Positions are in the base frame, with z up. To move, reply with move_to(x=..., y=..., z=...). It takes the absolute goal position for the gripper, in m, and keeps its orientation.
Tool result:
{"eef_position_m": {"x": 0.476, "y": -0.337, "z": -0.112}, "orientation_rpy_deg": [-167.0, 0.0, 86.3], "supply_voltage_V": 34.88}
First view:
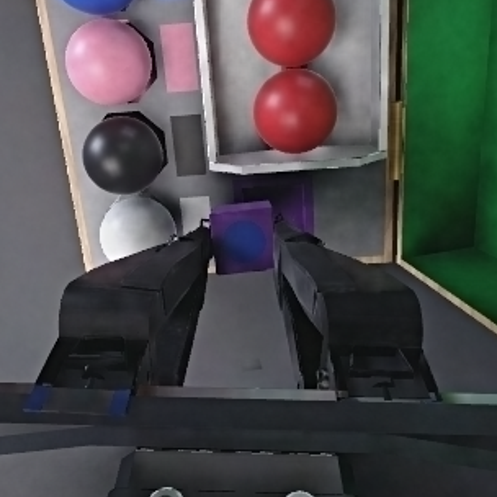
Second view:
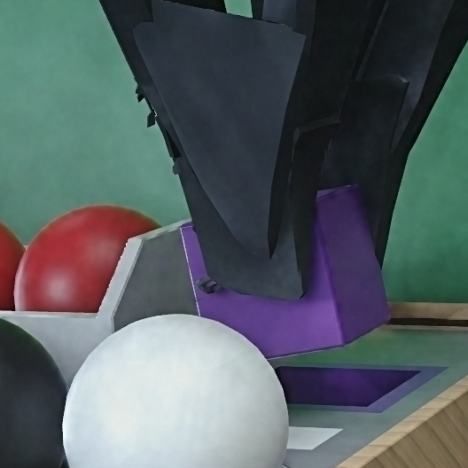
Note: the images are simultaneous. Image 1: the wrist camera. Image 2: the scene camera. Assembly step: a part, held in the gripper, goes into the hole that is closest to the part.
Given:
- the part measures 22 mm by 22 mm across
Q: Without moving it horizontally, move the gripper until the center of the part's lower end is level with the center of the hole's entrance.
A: move_to(x=0.476, y=-0.337, z=-0.121)
